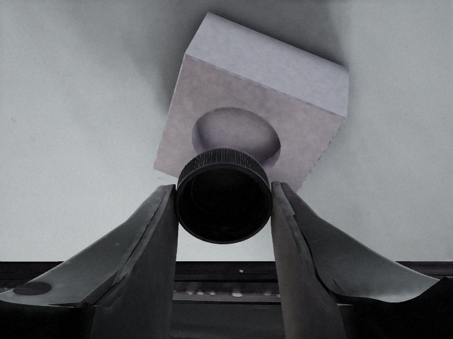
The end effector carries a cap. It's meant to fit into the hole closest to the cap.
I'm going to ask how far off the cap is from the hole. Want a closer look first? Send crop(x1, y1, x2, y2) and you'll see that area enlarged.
crop(160, 70, 360, 270)
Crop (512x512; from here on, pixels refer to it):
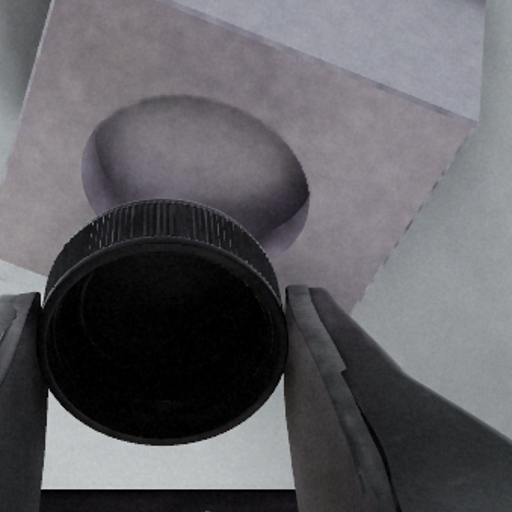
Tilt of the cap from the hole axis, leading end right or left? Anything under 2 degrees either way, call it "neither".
left
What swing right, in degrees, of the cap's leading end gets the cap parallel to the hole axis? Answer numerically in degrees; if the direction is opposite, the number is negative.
10
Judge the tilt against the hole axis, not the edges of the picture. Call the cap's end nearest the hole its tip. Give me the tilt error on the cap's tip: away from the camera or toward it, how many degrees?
Away from the camera, 15°
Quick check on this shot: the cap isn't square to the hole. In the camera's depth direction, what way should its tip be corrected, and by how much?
Toward the camera, 15°
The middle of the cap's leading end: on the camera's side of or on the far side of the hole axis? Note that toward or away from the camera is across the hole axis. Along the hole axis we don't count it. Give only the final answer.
far side
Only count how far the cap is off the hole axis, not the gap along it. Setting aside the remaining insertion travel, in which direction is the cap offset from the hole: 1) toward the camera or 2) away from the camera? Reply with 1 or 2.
2
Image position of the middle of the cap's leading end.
[162, 292]
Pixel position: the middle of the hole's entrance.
[193, 190]
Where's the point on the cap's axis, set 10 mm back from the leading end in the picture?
[162, 337]
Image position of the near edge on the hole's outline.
[221, 101]
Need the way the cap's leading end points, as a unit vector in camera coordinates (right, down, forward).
[-0.01, -0.52, 0.85]
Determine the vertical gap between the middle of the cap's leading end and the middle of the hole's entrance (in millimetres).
18.7
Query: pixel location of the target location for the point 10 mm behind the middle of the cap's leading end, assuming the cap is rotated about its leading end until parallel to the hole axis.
[144, 349]
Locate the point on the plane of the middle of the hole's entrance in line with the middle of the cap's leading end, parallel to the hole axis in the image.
[192, 199]
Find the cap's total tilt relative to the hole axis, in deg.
18
